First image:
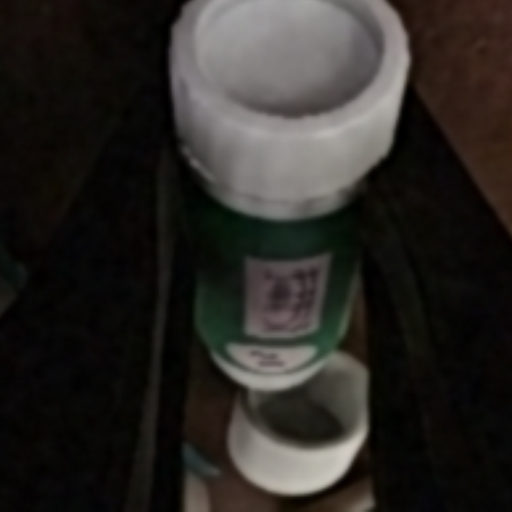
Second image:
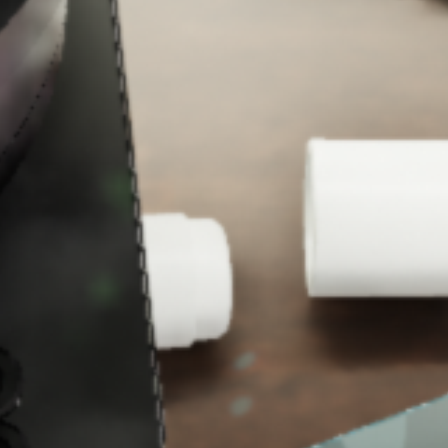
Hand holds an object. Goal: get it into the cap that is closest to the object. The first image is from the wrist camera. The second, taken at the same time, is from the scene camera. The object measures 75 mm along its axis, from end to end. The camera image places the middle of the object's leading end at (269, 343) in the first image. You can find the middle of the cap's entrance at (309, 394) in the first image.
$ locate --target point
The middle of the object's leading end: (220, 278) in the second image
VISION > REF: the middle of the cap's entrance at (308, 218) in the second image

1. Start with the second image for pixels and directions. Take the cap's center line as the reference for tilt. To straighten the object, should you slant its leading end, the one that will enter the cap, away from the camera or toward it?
toward
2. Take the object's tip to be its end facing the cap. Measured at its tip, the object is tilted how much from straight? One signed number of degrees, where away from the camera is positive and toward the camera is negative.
+10°
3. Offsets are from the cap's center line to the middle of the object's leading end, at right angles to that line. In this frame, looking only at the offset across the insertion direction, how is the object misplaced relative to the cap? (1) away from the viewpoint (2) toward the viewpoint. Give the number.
1
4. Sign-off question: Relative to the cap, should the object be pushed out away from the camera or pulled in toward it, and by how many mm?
In toward the camera, 1.2 mm
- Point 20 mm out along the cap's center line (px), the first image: (330, 335)
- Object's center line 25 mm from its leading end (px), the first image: (273, 279)
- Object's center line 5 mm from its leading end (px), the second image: (181, 280)
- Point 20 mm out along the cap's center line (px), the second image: (146, 218)
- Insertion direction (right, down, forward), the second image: [1.00, 0.00, 0.09]
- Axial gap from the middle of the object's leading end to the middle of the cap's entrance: 10.9 mm
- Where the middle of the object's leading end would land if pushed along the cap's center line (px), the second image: (308, 277)
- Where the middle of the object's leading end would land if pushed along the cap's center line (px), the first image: (260, 375)
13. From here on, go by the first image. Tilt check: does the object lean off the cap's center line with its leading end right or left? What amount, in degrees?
3° right
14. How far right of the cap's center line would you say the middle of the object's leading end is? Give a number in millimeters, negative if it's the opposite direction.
-7.3
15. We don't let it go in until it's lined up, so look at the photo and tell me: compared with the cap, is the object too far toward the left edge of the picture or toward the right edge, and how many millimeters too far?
Toward the left edge, 7.3 mm
